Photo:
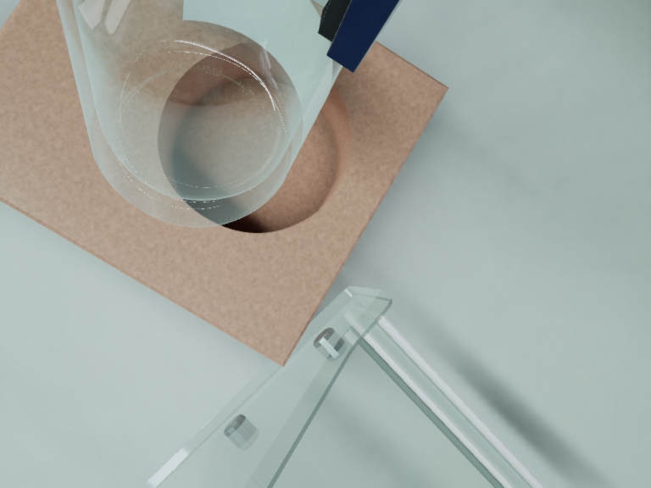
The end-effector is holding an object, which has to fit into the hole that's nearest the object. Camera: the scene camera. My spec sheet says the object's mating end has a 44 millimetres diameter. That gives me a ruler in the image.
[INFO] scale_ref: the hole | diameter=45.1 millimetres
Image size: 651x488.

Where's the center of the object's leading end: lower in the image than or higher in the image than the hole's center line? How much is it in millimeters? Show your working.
Leading end at [195, 136], hole at [256, 137]
Gap along the axis ≈ 5.3 mm
Pushed straight in, it lands at [197, 141]
Its miss has a component of 5.4 px toward the bottom of the picture
Scale that way ≈ 4.22 px/mm
Offset = 5.4 / 4.22 = 1.3 mm
Answer: lower, 1.3 mm

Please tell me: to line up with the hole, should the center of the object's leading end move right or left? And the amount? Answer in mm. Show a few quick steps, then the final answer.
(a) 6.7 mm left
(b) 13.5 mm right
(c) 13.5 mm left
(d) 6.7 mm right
Leading end at [195, 136], hole at [256, 137]
Gap along the axis ≈ 5.3 mm
Pushed straight in, it lands at [197, 141]
Its miss has a component of 58.5 px left
Scale that way ≈ 4.32 px/mm
Offset = 58.5 / 4.32 = 13.5 mm
Answer: b

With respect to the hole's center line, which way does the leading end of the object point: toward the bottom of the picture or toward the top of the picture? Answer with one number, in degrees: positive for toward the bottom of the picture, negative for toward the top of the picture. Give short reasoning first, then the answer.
Leading end at [195, 136]
30 mm back along its center line: [204, 64]
If it were straight, that would be at [180, 98]
The difference has a component of 35.9 px toward the top of the picture
At about 5.56 px/mm, that's 35.9 / 5.56 = 6.5 mm
Its top leans asin(6.5 / 30) = 13° that way, so its leading end points toward the bottom of the picture
Answer: 13

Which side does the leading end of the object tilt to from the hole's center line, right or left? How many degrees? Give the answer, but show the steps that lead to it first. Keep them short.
Leading end at [195, 136]
30 mm back along its center line: [204, 64]
If it were straight, that would be at [180, 98]
The difference has a component of 23.2 px right
At about 5.76 px/mm, that's 23.2 / 5.76 = 4.0 mm
Its top leans asin(4.0 / 30) = 8° that way, so its leading end points left
Answer: left, 8°

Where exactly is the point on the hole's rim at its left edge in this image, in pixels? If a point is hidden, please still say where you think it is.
[157, 135]

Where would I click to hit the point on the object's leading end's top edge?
[195, 50]

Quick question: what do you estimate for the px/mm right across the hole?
4.3

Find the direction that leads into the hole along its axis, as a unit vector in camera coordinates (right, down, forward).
[-0.12, 0.05, 0.99]

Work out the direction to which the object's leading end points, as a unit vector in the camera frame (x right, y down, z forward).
[-0.25, 0.26, 0.93]

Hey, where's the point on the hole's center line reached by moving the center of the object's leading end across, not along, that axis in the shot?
[256, 132]
